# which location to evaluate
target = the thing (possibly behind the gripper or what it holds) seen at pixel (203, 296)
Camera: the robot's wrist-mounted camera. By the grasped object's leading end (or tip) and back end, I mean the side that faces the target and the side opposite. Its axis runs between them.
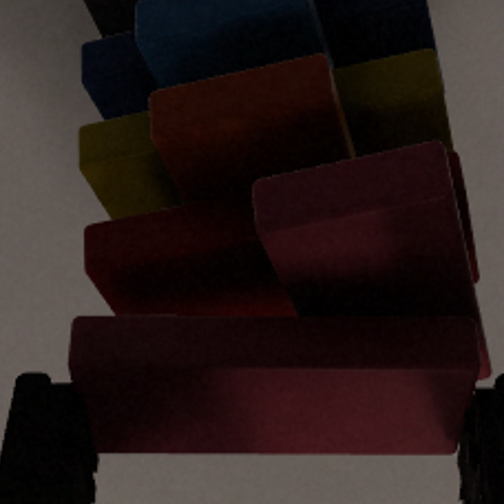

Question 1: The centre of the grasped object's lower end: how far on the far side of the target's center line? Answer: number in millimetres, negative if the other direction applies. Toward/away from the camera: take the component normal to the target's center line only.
-0.7

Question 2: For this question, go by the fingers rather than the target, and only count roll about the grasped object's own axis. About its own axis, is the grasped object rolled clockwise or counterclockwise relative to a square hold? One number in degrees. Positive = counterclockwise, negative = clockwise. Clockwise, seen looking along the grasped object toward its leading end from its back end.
0

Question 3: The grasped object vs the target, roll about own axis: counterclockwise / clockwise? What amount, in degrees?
clockwise, 14°

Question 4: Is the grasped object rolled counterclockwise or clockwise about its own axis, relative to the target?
clockwise

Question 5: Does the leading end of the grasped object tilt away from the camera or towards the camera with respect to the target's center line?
away

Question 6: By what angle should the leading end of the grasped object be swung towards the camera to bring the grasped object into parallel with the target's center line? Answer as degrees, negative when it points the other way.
5

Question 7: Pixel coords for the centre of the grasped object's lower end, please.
(273,362)

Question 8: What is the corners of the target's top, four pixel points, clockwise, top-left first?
(79,272), (282,232), (316,318), (135,352)

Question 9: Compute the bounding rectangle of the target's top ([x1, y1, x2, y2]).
[79, 232, 316, 352]

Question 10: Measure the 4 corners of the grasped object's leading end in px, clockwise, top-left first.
(71,311), (477,313), (452,407), (90,406)

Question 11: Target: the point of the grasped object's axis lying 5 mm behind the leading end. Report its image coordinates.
(273,400)

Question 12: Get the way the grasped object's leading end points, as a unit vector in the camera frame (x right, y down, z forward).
[-0.01, -0.84, 0.55]

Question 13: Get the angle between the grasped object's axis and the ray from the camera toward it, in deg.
57°

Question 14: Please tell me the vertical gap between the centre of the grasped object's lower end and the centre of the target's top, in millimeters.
9.7 mm

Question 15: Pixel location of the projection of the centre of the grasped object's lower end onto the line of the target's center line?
(209,370)

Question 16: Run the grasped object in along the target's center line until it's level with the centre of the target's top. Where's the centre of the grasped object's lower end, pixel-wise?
(265,288)
